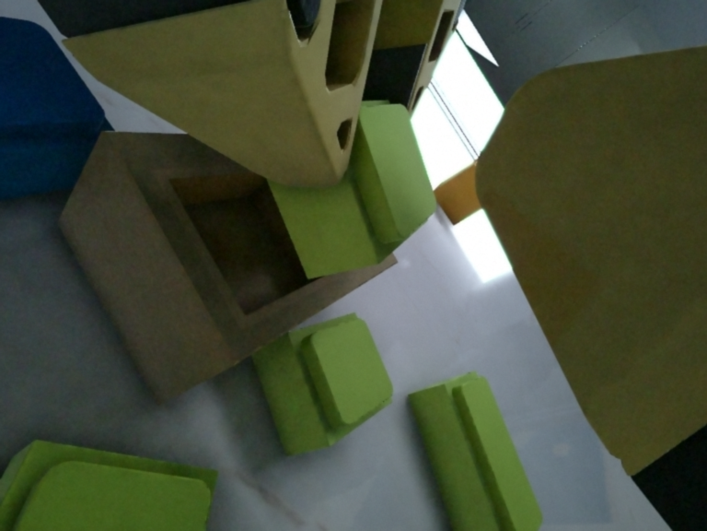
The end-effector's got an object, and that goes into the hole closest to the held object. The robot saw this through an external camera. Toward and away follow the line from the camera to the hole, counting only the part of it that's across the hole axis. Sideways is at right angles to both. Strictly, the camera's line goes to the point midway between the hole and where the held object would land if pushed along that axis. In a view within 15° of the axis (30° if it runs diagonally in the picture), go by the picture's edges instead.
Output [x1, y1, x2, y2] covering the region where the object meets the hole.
[110, 0, 520, 410]
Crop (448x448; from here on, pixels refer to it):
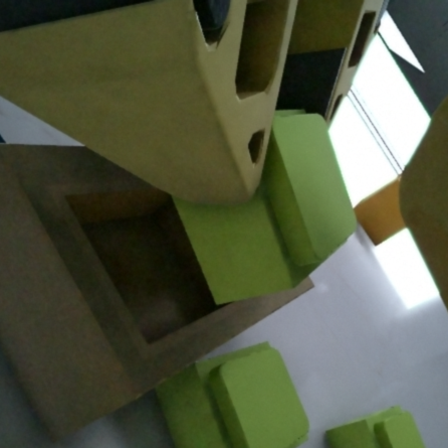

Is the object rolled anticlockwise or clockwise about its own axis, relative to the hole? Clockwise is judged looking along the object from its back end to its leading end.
Anticlockwise

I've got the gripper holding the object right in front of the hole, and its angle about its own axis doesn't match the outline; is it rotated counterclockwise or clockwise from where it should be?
It's rotated 7° counterclockwise from where it should be.

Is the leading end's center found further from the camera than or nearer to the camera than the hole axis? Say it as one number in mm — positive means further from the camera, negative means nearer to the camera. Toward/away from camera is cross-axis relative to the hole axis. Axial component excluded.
12.3

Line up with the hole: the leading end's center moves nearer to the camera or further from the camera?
Nearer

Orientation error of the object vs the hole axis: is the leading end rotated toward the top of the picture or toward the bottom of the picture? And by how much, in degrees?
15° up

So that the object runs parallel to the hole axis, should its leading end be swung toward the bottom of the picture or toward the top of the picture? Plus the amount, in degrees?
15° down

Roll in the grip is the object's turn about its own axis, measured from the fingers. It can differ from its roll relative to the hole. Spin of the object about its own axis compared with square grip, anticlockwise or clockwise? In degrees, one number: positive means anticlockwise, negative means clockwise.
-8

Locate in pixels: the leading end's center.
x=229, y=215

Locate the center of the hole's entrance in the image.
x=166, y=253

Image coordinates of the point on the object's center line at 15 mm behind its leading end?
x=283, y=195

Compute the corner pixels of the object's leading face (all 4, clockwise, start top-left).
x=153, y=153, x=240, y=141, x=282, y=257, x=215, y=305

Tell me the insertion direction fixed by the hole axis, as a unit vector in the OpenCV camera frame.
[-0.70, 0.43, 0.57]

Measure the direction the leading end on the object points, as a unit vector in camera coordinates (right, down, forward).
[-0.81, 0.17, 0.56]

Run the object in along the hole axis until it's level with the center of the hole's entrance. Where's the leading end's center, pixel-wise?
x=200, y=239

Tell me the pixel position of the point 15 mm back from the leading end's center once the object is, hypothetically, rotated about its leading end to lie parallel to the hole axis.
x=275, y=176

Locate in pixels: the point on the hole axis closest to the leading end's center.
x=196, y=227

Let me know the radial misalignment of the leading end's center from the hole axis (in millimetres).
12.6
